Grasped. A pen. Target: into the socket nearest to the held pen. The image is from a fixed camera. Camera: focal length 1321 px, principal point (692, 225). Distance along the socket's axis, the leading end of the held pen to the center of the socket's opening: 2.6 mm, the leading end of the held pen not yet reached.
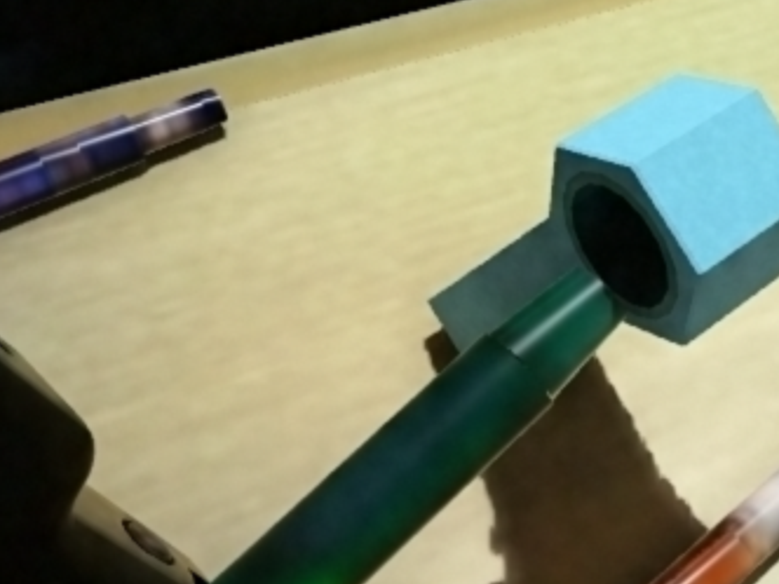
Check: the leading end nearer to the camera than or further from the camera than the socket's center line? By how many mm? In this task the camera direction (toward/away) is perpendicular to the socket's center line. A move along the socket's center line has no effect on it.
further, 5.2 mm
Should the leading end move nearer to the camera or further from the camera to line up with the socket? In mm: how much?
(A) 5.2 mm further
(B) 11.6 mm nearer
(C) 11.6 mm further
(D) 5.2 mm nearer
D
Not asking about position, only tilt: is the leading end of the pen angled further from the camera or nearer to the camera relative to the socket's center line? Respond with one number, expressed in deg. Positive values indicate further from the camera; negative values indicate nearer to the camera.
-15
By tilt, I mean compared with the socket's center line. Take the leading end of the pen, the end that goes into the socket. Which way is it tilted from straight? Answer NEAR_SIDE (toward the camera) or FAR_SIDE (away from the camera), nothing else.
NEAR_SIDE
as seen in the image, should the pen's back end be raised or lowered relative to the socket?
it should be raised.
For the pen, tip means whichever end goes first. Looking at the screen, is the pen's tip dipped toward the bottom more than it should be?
No
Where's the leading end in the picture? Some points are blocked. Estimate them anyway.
(601, 291)
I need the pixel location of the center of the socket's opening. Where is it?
(618, 246)
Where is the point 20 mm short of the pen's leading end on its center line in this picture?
(479, 404)
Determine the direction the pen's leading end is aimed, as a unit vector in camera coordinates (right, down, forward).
[0.70, -0.65, 0.29]
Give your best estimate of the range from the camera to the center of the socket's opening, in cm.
15.8 cm
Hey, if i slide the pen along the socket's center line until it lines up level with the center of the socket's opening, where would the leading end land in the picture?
(616, 280)
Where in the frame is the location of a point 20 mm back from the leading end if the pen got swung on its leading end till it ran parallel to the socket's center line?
(471, 378)
